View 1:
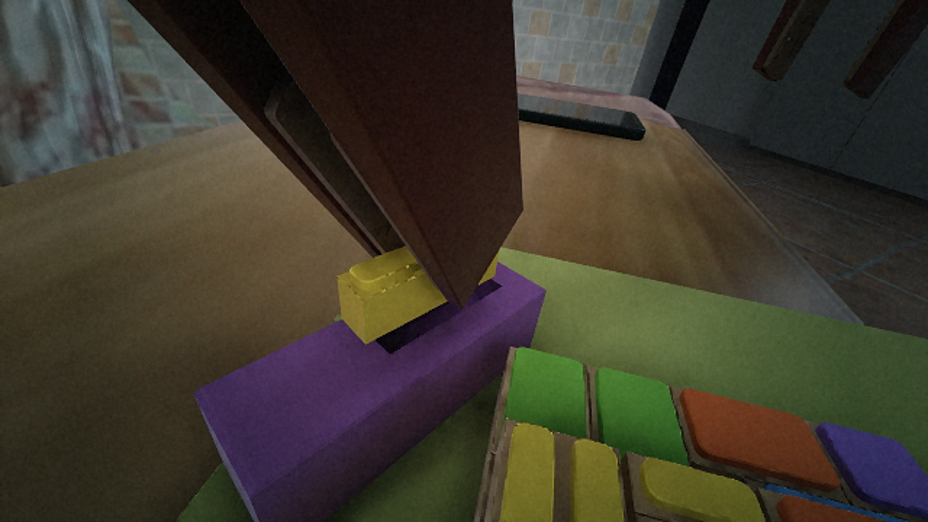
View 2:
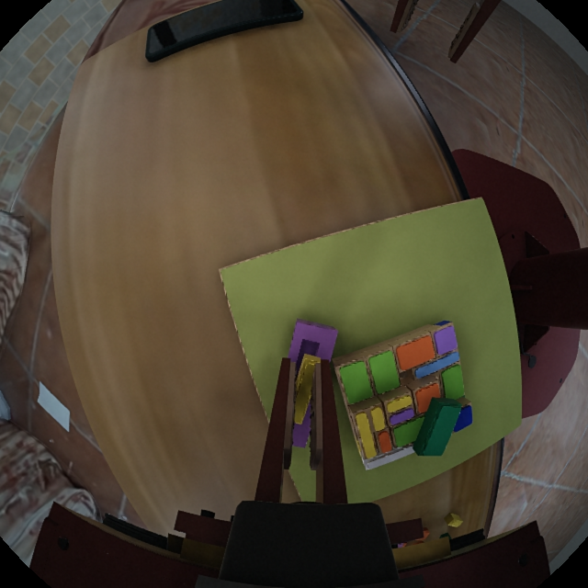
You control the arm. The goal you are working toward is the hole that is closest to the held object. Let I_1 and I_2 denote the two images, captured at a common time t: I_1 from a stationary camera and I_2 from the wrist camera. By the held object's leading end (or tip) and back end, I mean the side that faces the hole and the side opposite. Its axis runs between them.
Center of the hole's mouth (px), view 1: [439, 305]
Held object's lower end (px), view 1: [425, 295]
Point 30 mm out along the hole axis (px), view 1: [452, 171]
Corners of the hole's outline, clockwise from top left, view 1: [362, 328], [475, 269], [502, 286], [390, 354]
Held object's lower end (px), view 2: [303, 386]
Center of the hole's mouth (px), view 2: [303, 372]
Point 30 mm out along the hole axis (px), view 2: [304, 393]
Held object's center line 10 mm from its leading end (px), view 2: [303, 393]
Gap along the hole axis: 6 mm
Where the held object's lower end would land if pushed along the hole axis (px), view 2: [302, 382]
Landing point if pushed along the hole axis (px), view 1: [424, 318]
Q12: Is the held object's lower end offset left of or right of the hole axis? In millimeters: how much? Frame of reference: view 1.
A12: 3 mm left
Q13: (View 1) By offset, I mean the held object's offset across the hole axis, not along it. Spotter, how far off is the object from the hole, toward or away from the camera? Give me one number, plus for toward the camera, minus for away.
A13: +4 mm
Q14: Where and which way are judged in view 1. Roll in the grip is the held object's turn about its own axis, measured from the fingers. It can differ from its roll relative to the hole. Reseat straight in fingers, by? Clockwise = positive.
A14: -13°
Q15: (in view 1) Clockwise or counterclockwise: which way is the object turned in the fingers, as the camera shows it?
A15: clockwise
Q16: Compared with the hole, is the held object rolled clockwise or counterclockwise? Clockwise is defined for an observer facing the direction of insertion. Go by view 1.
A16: Clockwise
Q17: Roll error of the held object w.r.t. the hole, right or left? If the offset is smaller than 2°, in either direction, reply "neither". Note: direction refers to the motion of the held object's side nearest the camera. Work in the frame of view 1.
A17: Left
